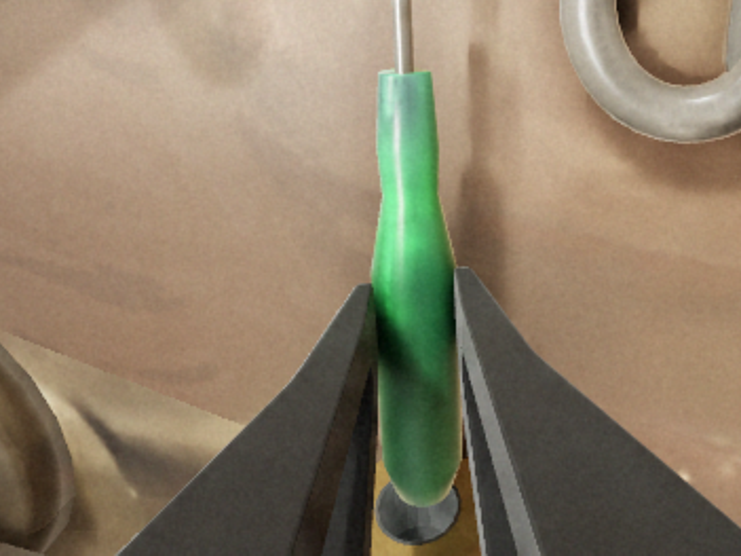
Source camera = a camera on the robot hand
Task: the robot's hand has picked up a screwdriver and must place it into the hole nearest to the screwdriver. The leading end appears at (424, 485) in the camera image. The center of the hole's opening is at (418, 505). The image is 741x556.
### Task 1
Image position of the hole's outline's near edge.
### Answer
(419, 541)
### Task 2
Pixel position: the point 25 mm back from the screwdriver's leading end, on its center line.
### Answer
(419, 389)
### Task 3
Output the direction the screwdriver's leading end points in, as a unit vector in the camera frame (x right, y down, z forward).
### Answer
[0.02, 0.96, 0.28]
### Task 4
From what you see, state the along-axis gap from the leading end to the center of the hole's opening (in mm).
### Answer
7.9
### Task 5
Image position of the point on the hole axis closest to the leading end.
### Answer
(416, 477)
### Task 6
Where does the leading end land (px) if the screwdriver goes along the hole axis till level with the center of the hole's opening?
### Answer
(425, 513)
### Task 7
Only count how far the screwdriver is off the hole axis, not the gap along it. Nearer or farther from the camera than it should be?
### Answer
nearer
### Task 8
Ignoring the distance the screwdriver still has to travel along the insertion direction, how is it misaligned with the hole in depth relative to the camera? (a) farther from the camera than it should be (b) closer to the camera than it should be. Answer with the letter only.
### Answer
b
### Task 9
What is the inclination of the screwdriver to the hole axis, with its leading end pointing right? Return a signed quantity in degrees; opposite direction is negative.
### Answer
0
